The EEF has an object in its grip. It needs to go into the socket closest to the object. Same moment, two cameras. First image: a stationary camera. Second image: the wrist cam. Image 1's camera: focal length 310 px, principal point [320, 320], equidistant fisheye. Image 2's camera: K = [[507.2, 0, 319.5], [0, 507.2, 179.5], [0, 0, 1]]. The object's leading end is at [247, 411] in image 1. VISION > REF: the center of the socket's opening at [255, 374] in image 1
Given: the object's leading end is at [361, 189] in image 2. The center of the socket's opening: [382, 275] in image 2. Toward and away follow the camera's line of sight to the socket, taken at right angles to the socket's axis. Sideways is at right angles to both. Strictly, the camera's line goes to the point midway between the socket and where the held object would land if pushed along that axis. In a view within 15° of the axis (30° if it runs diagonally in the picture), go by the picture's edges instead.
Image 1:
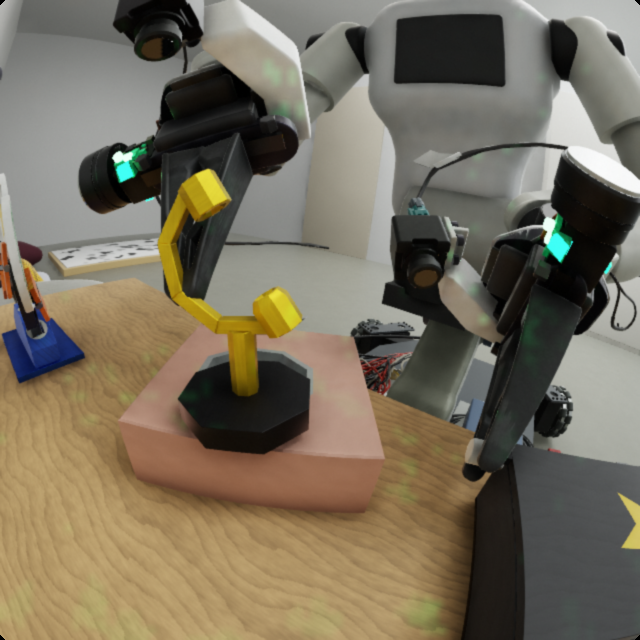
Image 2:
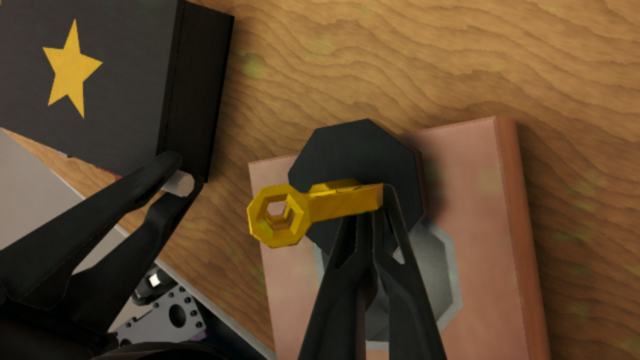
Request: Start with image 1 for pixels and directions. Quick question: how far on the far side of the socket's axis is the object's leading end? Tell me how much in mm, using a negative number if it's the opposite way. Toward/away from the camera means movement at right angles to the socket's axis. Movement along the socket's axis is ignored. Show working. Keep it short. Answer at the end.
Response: Image 1: leading end at [247, 411], socket at [255, 374]
Image 2: leading end at [361, 189], socket at [382, 275]
Let g be the gap along the axis, d the offset away from image 1's camera, and s the offset to the right in image 1
s ≈ -3.0 mm
In image 1 it looks -14.2 mm out along the axis: 0.86 g + 0.52 d + 0.01 s = -14.2
In image 2 it looks -28.8 mm across the axis (down is positive): 0.97 d - 0.25 s = -28.8
Solving: g = 1.9 mm, d = -30.5 mm
=> -30.5

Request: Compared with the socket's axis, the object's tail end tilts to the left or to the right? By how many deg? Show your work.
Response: Leading end at [247, 411]
50 mm back along its center line: [239, 278]
If it were straight, that would be at [252, 279]
The difference has a component of 12.8 px to the left
At about 3.21 px/mm, that's 12.8 / 3.21 = 4.0 mm
Its tail end leans asin(4.0 / 50) = 5° that way, so its leading end points to the right
=> Left, 5°

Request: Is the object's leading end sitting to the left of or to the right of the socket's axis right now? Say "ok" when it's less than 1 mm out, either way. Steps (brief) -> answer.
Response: Leading end at [247, 411], socket at [255, 374]
Gap along the axis ≈ 1.8 mm
Pushed straight in, it lands at [247, 415]
Its miss has a component of 7.2 px to the left
Scale that way ≈ 2.38 px/mm
Offset = 7.2 / 2.38 = 3.0 mm
=> Left

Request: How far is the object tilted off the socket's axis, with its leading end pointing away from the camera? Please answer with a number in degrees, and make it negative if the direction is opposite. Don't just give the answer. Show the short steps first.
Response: Leading end at [247, 411]
50 mm back along its center line: [239, 278]
If it were straight, that would be at [252, 279]
The difference has a component of 1.0 px further from the camera
At about 0.78 px/mm, that's 1.0 / 0.78 = 1.3 mm
Its tail end leans asin(1.3 / 50) = 1° that way, so its leading end points nearer to the camera
=> -1
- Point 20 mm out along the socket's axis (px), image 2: [357, 289]
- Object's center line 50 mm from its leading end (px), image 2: [292, 206]
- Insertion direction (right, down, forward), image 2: [0.51, -0.07, 0.86]
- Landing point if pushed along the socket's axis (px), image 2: [364, 189]
